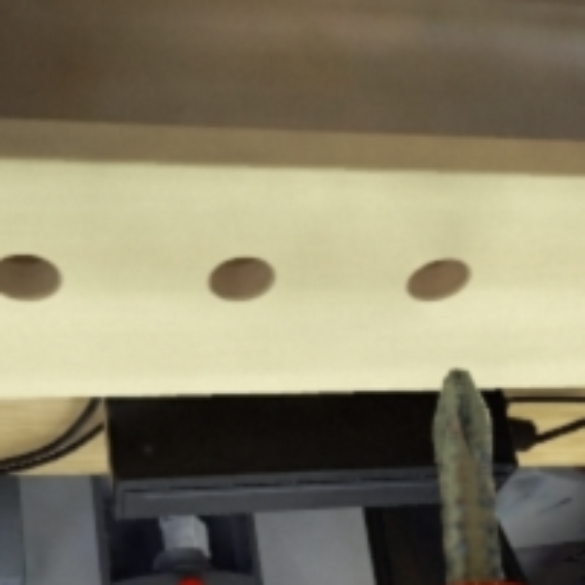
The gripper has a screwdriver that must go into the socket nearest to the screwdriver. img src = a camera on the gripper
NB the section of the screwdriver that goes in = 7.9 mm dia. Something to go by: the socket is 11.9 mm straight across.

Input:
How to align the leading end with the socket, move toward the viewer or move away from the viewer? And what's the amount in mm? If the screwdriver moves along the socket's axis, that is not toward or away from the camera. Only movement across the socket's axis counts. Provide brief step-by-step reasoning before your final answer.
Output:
Leading end at (456, 373), socket at (438, 281)
Gap along the axis ≈ 19.1 mm
Pushed straight in, it lands at (439, 292)
Its miss has a component of 10.7 px away from the viewer
Scale that way ≈ 2.93 px/mm
Offset = 10.7 / 2.93 = 3.7 mm
Answer: toward, 3.7 mm
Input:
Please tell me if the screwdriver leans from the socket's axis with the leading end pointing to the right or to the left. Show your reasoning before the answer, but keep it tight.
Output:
Leading end at (456, 373)
30 mm back along its center line: (468, 504)
If it were straight, that would be at (485, 511)
The difference has a component of 15.4 px to the left
At about 5.38 px/mm, that's 15.4 / 5.38 = 2.9 mm
Its back end leans asin(2.9 / 30) = 6° that way, so its leading end points to the right
Answer: right
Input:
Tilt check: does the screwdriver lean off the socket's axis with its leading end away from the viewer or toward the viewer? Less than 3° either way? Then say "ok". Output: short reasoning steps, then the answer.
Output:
If it were straight, the screwdriver would be seen about 60° from end-on
It's seen about 53° from end-on
Its back end leans 60 - 53 = 7° toward the viewer, so its leading end points away from the viewer
Answer: away
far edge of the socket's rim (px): (442, 298)
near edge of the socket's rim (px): (434, 262)
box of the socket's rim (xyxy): [408, 260, 468, 300]
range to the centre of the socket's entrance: 21.5 cm
